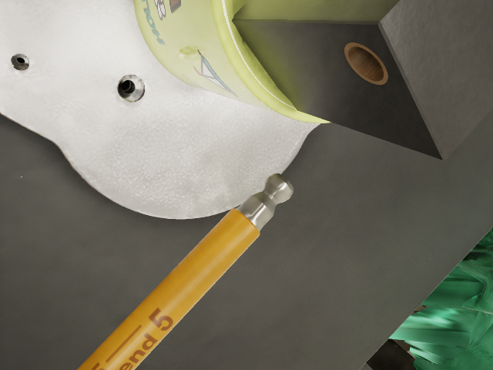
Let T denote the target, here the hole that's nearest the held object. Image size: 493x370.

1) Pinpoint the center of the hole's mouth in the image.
(365, 64)

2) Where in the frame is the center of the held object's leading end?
(284, 180)

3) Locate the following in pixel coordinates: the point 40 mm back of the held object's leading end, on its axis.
(144, 329)

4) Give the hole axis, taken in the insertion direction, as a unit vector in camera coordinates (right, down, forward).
[0.68, -0.72, 0.08]

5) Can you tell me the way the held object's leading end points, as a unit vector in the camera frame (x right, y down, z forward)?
[0.68, -0.71, 0.17]

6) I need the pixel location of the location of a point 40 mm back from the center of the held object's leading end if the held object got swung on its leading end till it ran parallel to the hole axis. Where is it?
(148, 326)

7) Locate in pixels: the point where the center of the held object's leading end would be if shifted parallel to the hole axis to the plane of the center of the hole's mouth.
(366, 93)

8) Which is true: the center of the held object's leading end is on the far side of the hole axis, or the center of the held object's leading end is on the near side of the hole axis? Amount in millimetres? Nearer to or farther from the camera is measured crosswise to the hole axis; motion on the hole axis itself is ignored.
far side, 9.1 mm

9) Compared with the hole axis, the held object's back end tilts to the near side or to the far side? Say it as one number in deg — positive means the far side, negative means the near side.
-5

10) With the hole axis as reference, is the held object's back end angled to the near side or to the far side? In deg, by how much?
near side, 5°

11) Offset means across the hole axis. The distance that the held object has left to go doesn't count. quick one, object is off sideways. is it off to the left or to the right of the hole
to the right
